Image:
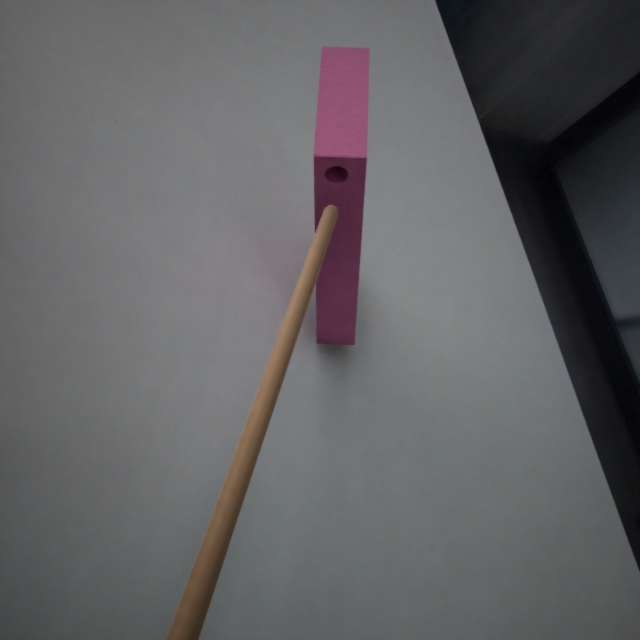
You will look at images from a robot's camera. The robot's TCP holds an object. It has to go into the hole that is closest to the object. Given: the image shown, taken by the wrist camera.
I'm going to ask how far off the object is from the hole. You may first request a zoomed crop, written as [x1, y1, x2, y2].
[290, 150, 450, 310]
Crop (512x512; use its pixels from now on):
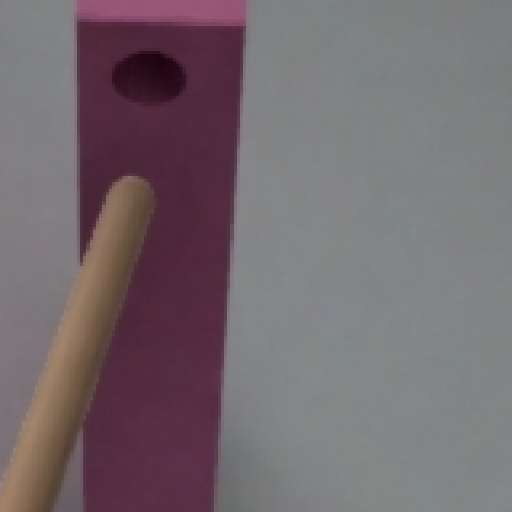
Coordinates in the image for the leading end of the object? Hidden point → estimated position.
[137, 183]
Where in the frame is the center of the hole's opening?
[149, 78]
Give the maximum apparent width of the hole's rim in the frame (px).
74 px
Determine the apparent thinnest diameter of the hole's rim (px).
52 px
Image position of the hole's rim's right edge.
[186, 80]
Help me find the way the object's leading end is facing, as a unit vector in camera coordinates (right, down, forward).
[0.27, -0.84, 0.48]
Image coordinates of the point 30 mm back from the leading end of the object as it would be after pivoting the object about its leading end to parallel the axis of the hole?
[120, 492]
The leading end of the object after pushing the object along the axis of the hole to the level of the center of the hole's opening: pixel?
[140, 121]
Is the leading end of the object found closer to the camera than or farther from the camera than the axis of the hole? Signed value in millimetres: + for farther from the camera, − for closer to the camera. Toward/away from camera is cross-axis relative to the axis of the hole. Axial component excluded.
5.0
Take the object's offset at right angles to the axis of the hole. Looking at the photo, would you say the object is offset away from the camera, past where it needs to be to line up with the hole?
Yes
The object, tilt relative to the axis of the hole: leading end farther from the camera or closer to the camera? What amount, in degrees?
closer, 4°
